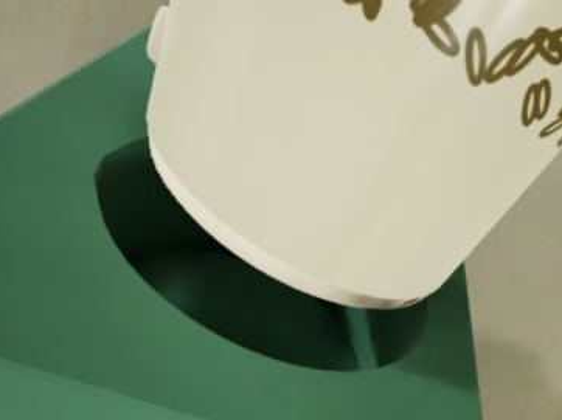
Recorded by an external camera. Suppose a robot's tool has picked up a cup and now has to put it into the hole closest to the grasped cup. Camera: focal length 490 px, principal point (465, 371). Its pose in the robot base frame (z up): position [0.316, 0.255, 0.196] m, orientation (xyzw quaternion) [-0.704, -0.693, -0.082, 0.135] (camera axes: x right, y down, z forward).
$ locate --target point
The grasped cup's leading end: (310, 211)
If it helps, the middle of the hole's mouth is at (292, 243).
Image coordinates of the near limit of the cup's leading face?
(272, 284)
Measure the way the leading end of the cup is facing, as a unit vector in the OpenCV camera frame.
[-0.59, 0.61, 0.53]
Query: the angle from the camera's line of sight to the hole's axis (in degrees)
56
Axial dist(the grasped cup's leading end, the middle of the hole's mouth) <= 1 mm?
no
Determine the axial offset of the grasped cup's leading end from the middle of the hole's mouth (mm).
6
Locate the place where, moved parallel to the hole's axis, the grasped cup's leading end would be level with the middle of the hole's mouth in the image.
(299, 231)
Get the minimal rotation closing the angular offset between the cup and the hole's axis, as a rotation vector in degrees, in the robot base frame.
[1, 2, 0]
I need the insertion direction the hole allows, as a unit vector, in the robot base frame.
[0.53, -0.39, -0.75]
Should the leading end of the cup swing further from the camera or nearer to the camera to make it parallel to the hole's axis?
further
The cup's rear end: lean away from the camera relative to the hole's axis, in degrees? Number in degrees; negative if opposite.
+2
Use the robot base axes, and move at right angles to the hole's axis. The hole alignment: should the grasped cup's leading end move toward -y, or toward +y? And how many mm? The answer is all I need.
1 mm -y
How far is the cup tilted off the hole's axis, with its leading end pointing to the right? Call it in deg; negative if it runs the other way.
0
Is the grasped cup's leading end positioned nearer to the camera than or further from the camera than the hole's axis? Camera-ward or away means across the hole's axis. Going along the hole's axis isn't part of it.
further
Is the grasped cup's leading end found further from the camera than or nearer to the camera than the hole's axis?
further
